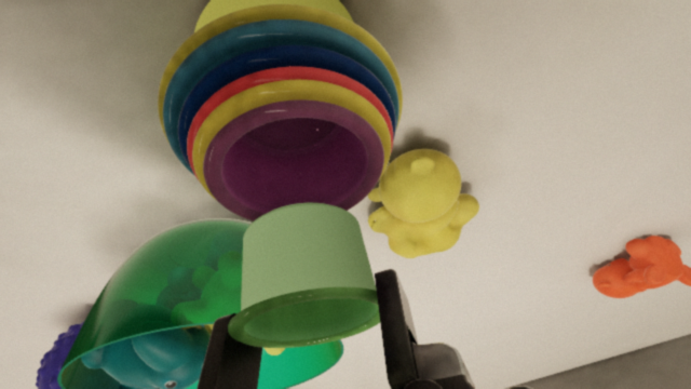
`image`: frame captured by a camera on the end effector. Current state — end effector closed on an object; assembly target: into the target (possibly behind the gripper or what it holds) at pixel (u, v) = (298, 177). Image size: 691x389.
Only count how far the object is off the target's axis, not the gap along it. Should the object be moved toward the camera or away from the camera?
toward the camera

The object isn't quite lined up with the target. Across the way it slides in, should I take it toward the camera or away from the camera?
toward

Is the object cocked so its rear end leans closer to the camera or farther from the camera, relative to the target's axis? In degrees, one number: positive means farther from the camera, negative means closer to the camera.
4

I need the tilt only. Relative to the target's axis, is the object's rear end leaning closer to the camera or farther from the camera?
Farther
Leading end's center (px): (302, 231)
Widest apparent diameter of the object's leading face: 110 px
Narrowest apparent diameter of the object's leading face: 55 px
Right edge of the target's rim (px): (371, 168)
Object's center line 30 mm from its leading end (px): (310, 306)
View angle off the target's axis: 49°
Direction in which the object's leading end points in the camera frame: [-0.16, -0.81, 0.56]
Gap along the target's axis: 1.6 mm
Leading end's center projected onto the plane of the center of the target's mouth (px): (301, 227)
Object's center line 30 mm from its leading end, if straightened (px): (311, 304)
